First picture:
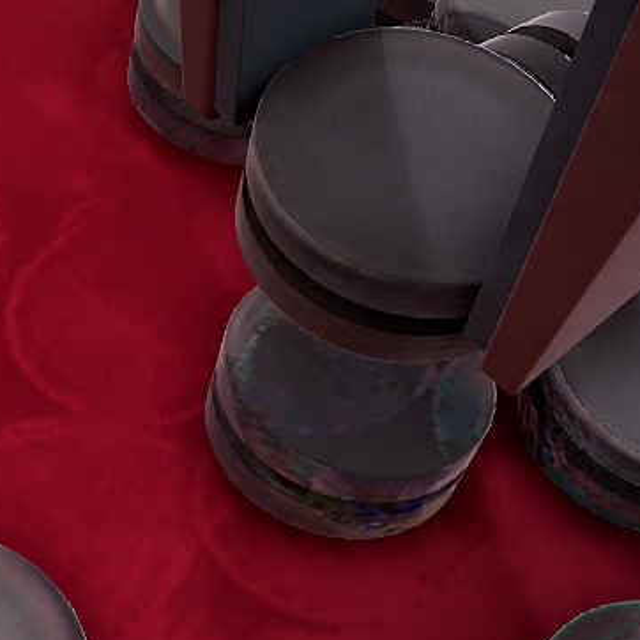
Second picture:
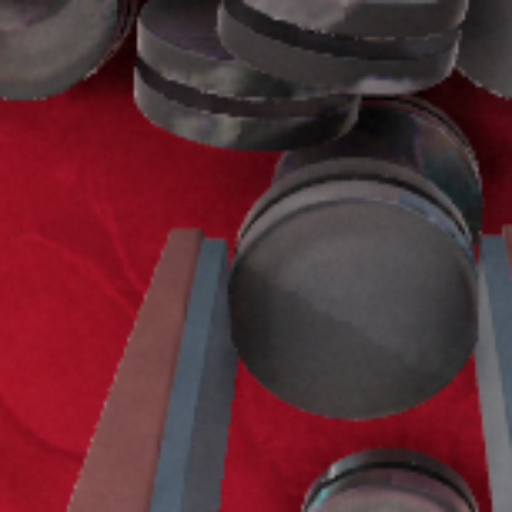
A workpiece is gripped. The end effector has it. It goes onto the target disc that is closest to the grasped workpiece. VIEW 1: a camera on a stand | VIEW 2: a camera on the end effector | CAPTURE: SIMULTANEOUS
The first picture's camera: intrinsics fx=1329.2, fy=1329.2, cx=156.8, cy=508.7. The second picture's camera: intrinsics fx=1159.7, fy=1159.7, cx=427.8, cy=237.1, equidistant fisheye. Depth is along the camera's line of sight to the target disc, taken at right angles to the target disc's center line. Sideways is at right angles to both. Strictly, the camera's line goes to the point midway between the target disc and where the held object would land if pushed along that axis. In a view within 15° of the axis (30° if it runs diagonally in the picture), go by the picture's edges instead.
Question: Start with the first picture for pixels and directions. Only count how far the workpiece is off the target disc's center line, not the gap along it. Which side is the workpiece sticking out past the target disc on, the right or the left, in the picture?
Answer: left

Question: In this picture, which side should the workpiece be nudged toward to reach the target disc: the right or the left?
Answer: It should be nudged toward the right.

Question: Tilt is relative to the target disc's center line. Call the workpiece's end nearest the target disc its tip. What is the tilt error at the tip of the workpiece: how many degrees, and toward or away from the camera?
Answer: 7.6° away from the camera
